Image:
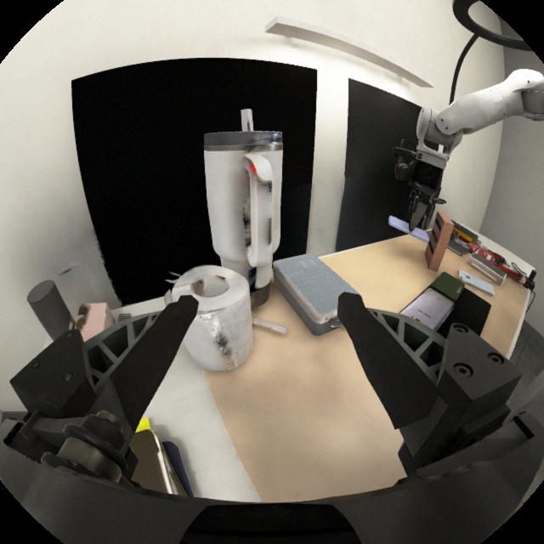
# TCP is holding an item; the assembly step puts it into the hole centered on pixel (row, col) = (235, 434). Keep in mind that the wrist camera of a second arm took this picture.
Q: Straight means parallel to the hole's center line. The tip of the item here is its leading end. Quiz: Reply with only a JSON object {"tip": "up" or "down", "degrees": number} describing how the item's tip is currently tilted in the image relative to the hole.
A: {"tip": "down", "degrees": 9.4}
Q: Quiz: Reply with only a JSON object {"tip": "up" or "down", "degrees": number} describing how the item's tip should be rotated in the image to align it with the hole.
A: {"tip": "up", "degrees": 9.4}
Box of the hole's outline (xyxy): [432, 230, 437, 242]
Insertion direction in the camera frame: [0.89, 0.26, -0.37]
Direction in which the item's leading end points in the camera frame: [0.88, 0.40, -0.27]
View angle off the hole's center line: 75.6°
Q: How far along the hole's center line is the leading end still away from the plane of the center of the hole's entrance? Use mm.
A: Unclear from this far: roughly 0 to 53 mm. A closer look would help.
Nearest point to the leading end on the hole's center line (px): (429, 234)
